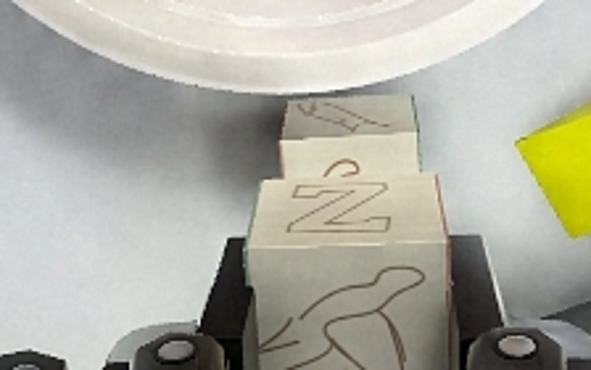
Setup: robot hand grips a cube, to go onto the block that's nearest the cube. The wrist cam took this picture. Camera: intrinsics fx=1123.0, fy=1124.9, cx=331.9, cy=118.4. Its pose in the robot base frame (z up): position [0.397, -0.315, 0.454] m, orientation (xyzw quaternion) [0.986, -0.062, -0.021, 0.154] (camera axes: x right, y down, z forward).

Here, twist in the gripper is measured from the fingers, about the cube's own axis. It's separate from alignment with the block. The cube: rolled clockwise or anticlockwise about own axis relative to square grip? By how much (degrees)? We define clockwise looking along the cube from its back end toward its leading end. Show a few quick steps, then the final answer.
Across its leading end, its midline runs from (265, 257) to (439, 250)
Square in the fingers, that would run from (265, 255) to (439, 252)
So it's rolled about 1° anticlockwise
Answer: Anticlockwise, 1 degree
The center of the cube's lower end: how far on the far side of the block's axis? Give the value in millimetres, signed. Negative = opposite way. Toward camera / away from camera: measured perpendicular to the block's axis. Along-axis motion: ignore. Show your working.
Leading end at (352, 254), block at (352, 199)
Gap along the axis ≈ 48.5 mm
Pushed straight on, it lands at (353, 159)
Its miss has a component of 39.7 px nearer to the camera
Scale that way ≈ 4.3 px/mm
Offset = 39.7 / 4.3 = 9.2 mm
Answer: -9.2
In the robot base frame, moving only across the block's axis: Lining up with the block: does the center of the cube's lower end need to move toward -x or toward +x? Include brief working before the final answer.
Move to the right ≈ 0.0 mm, along [0.99, -0.14, 0.00]
Move further from the camera ≈ 9.2 mm, along [-0.14, -0.99, 0.00]
x: 0.0 × 0.99 + 9.2 × -0.14 = -1.3 mm
Answer: -x
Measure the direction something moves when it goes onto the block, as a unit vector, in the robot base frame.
[0.00, 0.00, -1.00]
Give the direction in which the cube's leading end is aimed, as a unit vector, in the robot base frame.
[0.00, -0.01, -1.00]
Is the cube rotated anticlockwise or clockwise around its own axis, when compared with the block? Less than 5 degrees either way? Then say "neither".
neither
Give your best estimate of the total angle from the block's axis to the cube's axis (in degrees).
0 degrees
